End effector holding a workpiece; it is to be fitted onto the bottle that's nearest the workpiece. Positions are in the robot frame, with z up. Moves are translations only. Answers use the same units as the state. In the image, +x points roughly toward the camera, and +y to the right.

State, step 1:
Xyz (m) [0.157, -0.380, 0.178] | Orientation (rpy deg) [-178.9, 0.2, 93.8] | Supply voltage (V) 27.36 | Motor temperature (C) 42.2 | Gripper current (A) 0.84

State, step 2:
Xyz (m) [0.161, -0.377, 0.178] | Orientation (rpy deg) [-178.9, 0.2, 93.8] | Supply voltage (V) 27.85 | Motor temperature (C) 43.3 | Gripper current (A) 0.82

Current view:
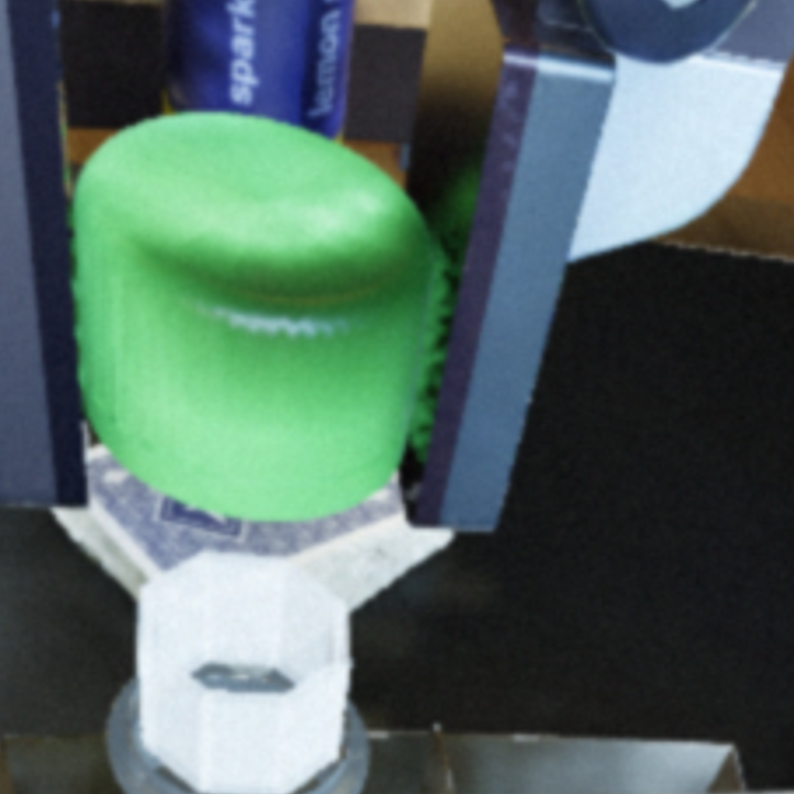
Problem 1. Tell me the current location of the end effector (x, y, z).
[0.161, -0.377, 0.178]
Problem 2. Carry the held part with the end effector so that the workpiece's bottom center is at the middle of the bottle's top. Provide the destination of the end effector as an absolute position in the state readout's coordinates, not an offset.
[0.165, -0.377, 0.159]
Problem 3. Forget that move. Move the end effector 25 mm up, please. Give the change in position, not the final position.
[0.000, 0.000, 0.025]
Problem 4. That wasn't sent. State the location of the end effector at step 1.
[0.157, -0.380, 0.178]
